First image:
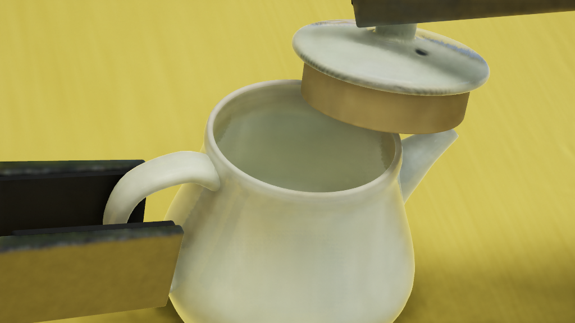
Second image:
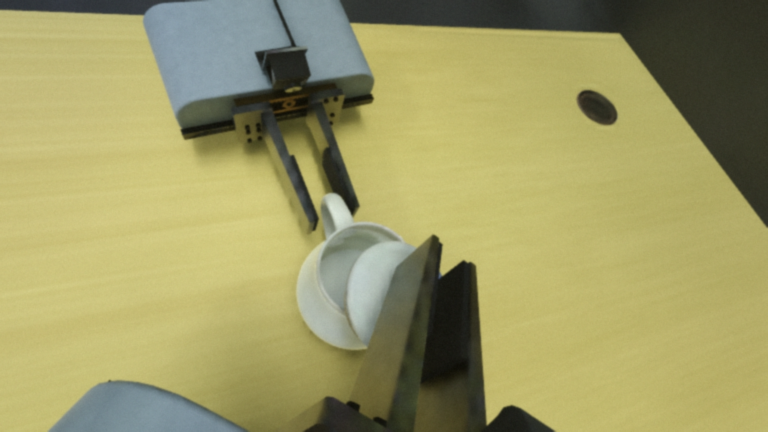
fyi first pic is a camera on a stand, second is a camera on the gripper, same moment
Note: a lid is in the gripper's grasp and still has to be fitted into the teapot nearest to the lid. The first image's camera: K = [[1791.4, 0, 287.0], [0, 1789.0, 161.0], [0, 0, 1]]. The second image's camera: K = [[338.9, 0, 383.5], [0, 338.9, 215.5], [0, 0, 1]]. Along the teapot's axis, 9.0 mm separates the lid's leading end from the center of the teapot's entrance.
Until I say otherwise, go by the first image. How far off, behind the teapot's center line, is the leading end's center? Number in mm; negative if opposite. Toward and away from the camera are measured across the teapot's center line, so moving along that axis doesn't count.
11.2

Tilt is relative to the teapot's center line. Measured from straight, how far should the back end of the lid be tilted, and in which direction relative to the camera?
15°, toward the camera

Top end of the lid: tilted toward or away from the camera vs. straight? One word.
away

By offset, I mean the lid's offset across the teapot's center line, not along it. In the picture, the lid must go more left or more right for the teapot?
More left

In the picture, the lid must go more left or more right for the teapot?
More left
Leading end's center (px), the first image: [382, 103]
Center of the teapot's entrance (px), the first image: [305, 134]
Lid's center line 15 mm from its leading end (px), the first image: [390, 58]
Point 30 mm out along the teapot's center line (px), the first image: [317, 55]
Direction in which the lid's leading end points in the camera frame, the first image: [-0.15, 0.92, 0.37]
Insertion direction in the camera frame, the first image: [-0.12, 0.80, 0.59]
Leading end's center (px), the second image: [386, 302]
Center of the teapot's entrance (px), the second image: [368, 267]
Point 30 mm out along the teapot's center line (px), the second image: [378, 250]
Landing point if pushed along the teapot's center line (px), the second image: [383, 305]
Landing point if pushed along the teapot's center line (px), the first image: [378, 126]
